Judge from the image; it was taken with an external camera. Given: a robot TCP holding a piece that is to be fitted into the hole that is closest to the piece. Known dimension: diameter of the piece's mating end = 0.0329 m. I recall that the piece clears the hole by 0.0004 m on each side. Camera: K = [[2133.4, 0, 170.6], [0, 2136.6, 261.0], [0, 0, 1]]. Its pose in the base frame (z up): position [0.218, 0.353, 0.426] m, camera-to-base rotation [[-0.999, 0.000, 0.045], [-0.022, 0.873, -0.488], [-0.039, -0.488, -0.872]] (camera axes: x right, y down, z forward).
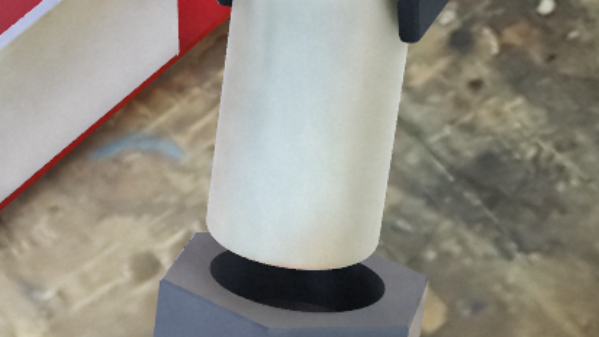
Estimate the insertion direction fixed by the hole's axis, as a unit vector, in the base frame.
[0.12, 0.63, -0.77]

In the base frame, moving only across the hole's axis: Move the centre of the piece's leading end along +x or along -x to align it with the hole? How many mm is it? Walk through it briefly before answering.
Move right ≈ 2.2 mm, along [-0.99, 0.12, -0.06]
Move to the far side ≈ -0.7 mm, along [-0.06, -0.77, -0.64]
x: 2.2 × -0.99 + -0.7 × -0.06 = -2.1 mm
Answer: -x, 2.1 mm

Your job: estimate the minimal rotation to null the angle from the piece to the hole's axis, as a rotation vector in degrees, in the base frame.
[1, 0, 0]

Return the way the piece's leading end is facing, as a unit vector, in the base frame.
[0.12, 0.62, -0.78]

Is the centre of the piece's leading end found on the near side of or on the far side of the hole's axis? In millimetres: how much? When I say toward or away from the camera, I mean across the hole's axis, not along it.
far side, 0.7 mm
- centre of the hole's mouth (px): (297, 277)
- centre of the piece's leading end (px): (290, 239)
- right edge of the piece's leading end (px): (375, 250)
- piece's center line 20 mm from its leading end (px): (304, 140)
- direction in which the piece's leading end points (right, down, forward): [-0.10, 0.92, 0.38]
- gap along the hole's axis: 7.2 mm
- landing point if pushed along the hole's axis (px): (286, 274)
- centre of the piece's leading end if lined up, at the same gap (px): (302, 242)
